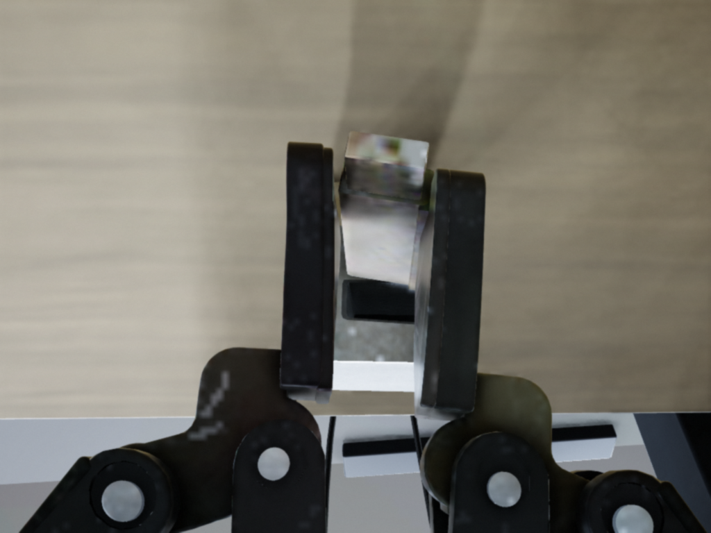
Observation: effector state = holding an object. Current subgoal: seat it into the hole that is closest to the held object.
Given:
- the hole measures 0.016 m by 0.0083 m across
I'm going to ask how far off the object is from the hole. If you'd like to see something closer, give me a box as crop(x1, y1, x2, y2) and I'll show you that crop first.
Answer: crop(230, 140, 470, 380)
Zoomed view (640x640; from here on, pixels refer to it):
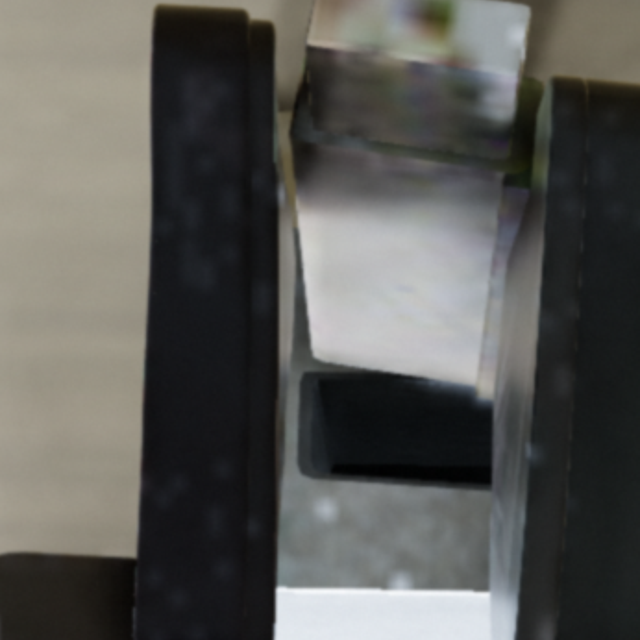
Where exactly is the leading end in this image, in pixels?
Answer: (411, 343)
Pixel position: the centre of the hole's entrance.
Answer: (414, 431)
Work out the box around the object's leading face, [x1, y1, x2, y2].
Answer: [312, 285, 510, 399]
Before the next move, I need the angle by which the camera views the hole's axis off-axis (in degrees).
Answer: 14
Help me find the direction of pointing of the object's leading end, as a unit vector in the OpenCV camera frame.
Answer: [0.02, 0.32, 0.95]
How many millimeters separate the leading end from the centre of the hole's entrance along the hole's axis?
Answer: Hard to tell from nearly end-on: about 0 to 6 mm. A side view would help.
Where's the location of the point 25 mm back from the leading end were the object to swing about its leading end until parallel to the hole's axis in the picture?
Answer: (406, 234)
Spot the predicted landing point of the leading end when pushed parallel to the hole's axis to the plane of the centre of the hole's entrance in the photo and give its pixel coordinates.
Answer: (411, 355)
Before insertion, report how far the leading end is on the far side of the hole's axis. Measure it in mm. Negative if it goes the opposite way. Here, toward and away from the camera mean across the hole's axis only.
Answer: 6.2
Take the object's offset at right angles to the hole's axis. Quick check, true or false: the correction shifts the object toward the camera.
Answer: True
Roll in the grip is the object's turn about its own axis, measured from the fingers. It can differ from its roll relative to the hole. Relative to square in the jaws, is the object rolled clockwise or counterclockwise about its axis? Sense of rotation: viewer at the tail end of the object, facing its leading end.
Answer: clockwise
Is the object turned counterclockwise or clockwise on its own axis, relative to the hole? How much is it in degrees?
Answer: 8 degrees clockwise
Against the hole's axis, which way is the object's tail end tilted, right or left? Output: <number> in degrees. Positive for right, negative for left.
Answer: 1
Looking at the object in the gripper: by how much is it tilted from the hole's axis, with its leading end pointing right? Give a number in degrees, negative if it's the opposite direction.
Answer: -1
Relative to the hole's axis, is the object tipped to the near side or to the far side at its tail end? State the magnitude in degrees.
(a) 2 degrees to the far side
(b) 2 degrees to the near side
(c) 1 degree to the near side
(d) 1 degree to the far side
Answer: a
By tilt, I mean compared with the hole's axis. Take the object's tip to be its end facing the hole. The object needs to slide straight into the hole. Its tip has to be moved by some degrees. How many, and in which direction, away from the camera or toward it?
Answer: 2 degrees, away from the camera.
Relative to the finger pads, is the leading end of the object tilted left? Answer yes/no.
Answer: no
